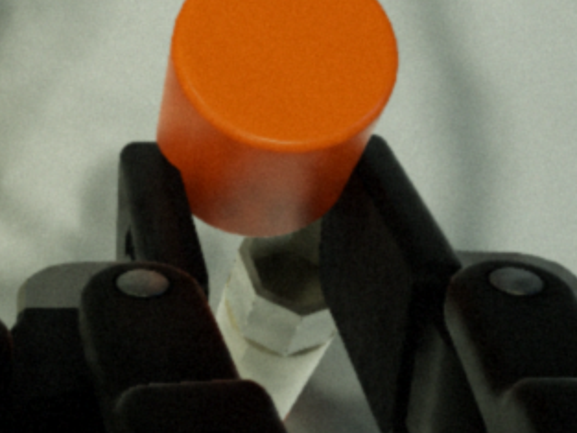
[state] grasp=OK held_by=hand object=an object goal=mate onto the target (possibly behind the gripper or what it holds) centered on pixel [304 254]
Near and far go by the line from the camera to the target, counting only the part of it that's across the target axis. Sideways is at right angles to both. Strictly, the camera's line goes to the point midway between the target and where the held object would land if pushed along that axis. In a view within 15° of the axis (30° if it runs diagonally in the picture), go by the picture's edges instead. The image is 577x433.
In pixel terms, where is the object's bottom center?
(252, 149)

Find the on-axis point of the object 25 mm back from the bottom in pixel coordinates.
(283, 52)

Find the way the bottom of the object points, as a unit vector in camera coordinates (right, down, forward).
[0.01, 0.39, 0.92]

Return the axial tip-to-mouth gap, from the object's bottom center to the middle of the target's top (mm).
35.9 mm

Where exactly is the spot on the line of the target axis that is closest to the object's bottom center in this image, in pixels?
(344, 154)

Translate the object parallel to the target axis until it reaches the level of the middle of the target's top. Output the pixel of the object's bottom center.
(227, 249)

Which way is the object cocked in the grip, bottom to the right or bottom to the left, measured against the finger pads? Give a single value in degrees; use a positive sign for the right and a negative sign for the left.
1.5

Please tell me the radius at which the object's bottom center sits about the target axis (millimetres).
11.3 mm
